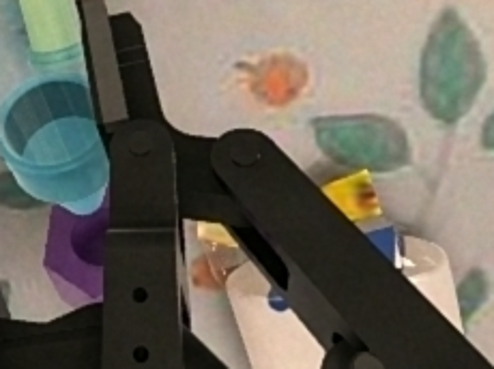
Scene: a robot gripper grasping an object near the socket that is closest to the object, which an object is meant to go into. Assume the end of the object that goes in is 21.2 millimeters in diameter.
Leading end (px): [85, 199]
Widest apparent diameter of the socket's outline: 64 px
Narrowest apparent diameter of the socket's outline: 58 px
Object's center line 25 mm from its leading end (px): [67, 154]
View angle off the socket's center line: 29°
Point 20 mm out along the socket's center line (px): [91, 206]
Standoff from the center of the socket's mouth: 0.032 m
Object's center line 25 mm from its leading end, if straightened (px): [68, 154]
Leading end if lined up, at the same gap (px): [83, 187]
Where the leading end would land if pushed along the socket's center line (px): [102, 247]

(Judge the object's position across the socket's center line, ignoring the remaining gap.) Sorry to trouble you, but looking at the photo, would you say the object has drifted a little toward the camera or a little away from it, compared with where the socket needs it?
toward

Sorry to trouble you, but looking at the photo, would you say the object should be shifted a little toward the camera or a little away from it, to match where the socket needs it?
away

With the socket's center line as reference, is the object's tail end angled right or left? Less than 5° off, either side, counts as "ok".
ok
